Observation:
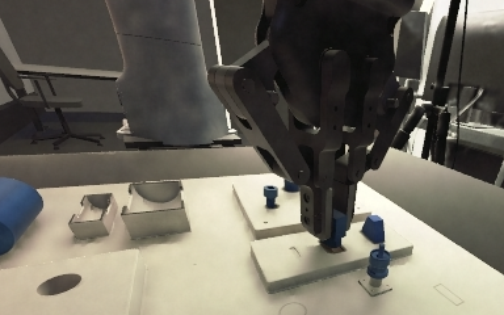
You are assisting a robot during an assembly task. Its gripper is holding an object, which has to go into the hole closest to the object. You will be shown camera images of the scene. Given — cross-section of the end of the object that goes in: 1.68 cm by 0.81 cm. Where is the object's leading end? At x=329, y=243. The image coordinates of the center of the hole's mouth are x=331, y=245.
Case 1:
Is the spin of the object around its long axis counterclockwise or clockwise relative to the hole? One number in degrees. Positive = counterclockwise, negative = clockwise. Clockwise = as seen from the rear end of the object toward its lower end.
22

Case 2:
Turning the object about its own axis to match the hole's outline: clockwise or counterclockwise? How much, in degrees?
clockwise, 22°

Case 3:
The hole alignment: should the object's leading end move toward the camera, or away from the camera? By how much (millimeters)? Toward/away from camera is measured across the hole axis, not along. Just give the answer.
toward, 1.1 mm
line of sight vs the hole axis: 58°
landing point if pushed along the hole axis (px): x=329, y=244
